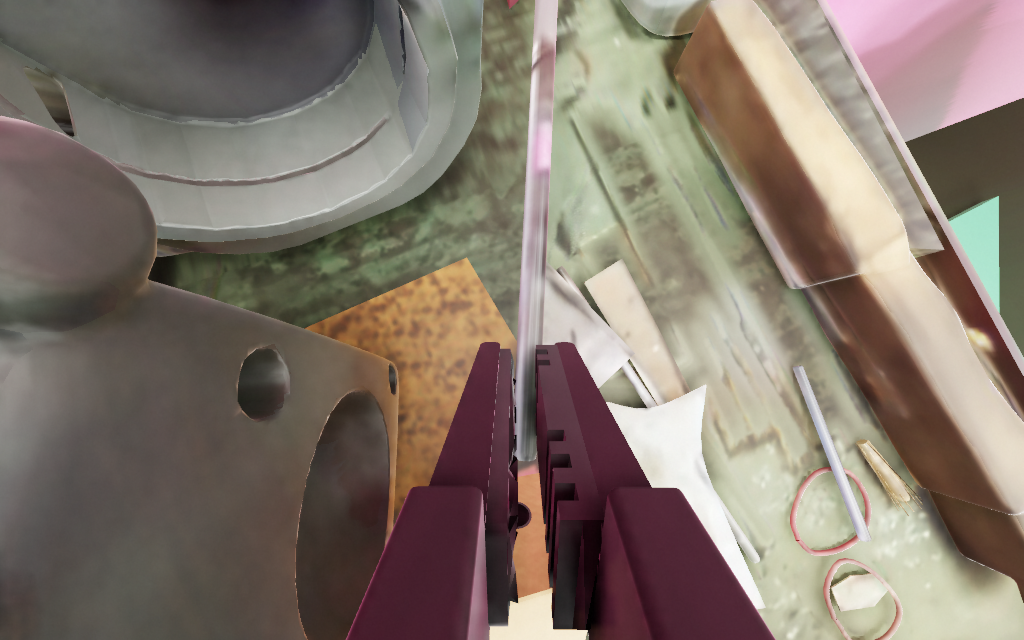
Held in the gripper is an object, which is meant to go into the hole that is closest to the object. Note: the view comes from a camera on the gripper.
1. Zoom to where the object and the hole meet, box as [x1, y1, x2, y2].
[350, 250, 650, 550]
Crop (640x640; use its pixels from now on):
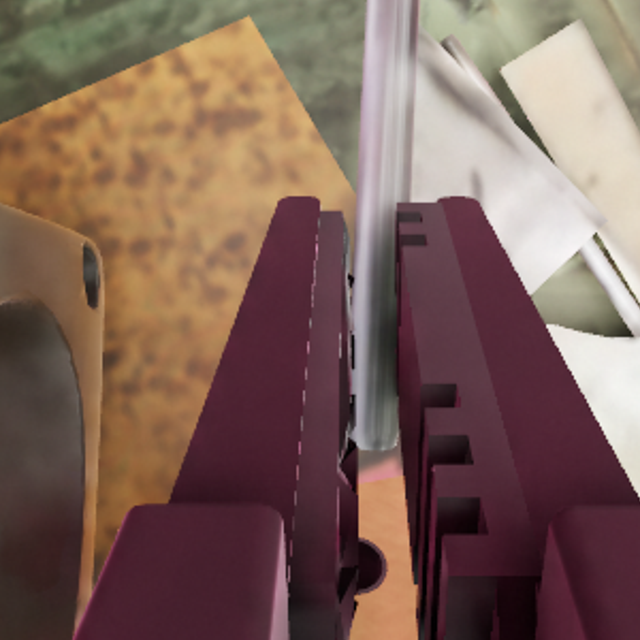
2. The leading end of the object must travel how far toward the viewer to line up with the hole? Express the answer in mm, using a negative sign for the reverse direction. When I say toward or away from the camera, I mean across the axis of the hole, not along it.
-3.3
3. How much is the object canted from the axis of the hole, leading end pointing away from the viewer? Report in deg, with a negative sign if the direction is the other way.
-23
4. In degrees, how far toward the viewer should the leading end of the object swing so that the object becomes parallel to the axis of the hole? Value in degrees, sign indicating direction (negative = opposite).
-23
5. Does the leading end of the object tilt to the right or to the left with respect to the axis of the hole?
Right
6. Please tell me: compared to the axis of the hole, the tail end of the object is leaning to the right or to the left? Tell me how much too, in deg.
Left, 3°
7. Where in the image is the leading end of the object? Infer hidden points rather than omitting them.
(371, 442)
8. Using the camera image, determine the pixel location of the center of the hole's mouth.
(353, 564)
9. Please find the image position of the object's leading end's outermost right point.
(399, 444)
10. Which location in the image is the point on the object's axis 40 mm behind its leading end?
(392, 10)
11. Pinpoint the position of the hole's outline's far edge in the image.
(356, 540)
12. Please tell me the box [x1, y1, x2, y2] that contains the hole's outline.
[324, 540, 382, 590]
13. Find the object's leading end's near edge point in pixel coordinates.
(369, 451)
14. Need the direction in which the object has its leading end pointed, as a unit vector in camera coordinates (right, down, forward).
[-0.05, 0.99, -0.09]
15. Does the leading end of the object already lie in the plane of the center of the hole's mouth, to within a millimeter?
No
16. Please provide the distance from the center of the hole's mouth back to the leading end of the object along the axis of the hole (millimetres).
18.1 mm
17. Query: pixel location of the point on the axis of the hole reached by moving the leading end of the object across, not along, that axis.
(368, 418)
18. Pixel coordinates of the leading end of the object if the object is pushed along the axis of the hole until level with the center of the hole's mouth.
(355, 593)
